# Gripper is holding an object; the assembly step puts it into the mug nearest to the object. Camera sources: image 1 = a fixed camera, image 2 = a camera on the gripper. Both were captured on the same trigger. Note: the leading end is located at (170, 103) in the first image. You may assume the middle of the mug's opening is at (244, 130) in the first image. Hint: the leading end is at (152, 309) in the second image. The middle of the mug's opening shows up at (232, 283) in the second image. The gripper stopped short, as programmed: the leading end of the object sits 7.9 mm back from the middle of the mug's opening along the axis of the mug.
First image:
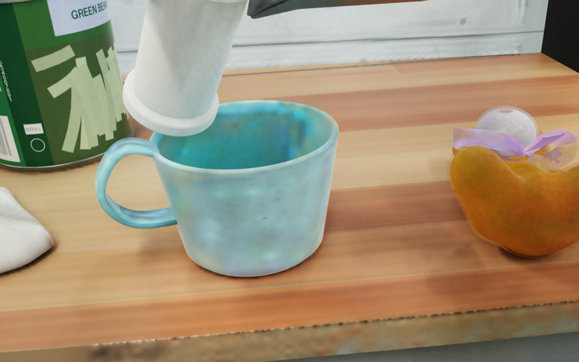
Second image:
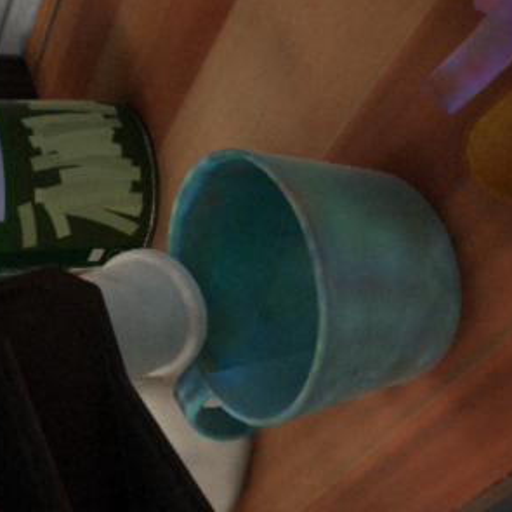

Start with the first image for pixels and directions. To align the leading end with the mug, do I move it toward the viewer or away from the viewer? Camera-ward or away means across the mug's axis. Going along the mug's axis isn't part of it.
Toward
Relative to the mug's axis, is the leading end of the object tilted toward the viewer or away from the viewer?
Away
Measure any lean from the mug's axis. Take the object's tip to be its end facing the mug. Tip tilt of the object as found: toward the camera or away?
As found, the tip is tilted 25.8° away from the camera.
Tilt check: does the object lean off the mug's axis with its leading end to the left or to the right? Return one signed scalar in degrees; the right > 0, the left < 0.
-18.5
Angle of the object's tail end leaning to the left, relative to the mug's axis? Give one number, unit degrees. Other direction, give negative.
-18.5
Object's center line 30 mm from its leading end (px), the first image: (190, 26)
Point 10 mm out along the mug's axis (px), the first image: (241, 99)
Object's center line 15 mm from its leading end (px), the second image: (118, 322)
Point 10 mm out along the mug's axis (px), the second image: (191, 286)
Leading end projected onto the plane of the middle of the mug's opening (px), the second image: (181, 307)
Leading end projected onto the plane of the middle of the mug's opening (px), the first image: (173, 126)
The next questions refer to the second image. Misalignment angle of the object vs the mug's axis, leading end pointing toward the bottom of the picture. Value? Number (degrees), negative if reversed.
-8.7
